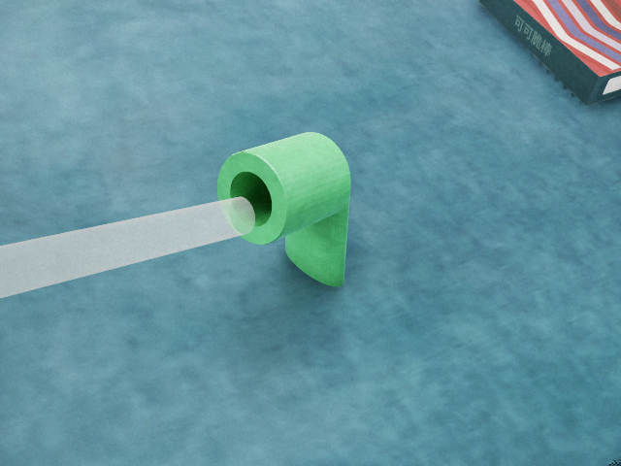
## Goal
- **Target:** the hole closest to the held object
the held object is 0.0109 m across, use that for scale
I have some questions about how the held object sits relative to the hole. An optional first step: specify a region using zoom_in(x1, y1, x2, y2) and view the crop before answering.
zoom_in(120, 80, 330, 290)
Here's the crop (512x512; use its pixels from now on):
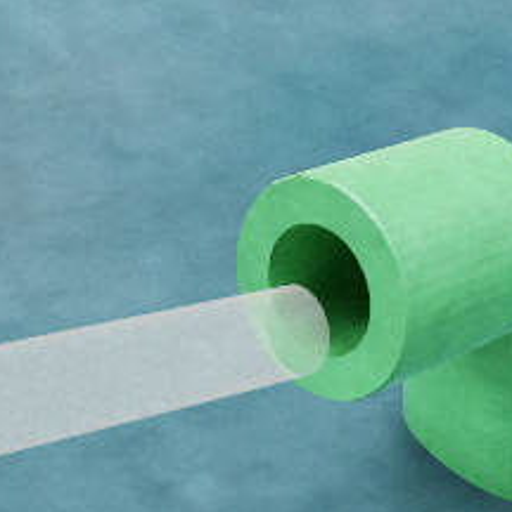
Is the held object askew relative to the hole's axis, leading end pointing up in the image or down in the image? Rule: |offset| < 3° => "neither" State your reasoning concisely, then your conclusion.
Leading end at [297, 330]
30 mm back along its center line: [84, 379]
If it were straight, that would be at [99, 408]
The difference has a component of 31.6 px up in the image
At about 9.51 px/mm, that's 31.6 / 9.51 = 3.3 mm
Its rear end leans asin(3.3 / 30) = 6° that way, so its leading end points down in the image
Answer: down
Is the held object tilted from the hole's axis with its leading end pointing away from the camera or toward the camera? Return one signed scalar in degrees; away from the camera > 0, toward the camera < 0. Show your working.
If it were straight, the held object would be seen about 48° from end-on
It's seen about 50° from end-on
Its rear end leans 50 - 48 = 2° away from the camera, so its leading end points toward the camera
Answer: -2
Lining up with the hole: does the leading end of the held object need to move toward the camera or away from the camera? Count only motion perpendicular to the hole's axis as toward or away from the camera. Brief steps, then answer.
Leading end at [297, 330], hole at [318, 290]
Gap along the axis ≈ 3.0 mm
Pushed straight in, it lands at [315, 323]
Its miss has a component of 14.8 px away from the camera
Scale that way ≈ 5.73 px/mm
Offset = 14.8 / 5.73 = 2.6 mm
Answer: toward
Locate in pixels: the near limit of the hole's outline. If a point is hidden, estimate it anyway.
[364, 273]
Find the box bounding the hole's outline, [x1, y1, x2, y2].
[268, 223, 370, 357]
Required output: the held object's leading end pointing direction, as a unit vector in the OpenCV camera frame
[0.68, -0.19, 0.71]
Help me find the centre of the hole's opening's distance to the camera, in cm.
19.4 cm
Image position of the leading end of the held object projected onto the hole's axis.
[301, 297]
